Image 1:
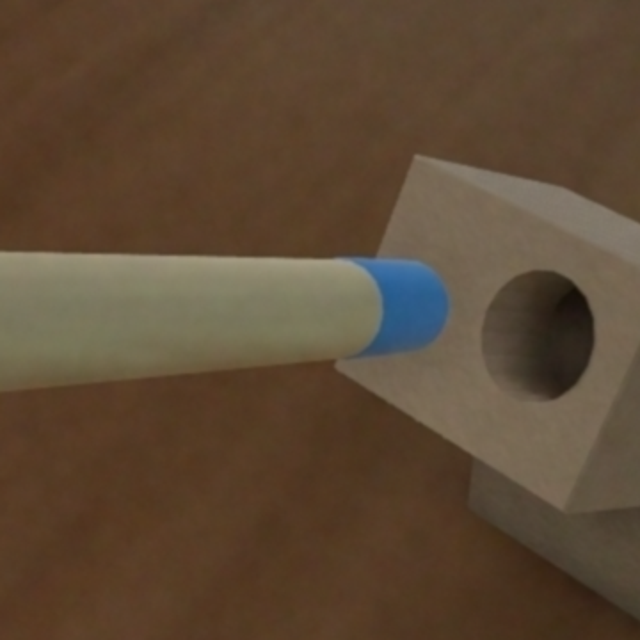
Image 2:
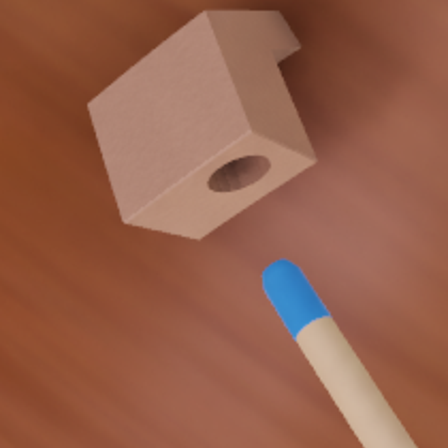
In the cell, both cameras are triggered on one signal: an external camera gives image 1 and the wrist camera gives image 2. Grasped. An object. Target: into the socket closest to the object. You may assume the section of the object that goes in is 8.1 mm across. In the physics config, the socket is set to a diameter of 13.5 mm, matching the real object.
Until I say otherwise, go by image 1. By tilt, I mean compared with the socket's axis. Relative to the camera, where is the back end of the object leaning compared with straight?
Toward the camera

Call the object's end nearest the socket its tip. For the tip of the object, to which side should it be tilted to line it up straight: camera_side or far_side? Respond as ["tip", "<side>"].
["tip", "camera_side"]

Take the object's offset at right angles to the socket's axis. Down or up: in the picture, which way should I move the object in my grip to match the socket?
down

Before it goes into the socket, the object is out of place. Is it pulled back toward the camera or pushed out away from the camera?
Pulled back

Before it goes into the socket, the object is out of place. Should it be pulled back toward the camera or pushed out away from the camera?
Pushed out

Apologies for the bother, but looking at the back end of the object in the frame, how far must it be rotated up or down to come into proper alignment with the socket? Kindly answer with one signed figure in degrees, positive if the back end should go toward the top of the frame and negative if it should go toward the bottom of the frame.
+3°
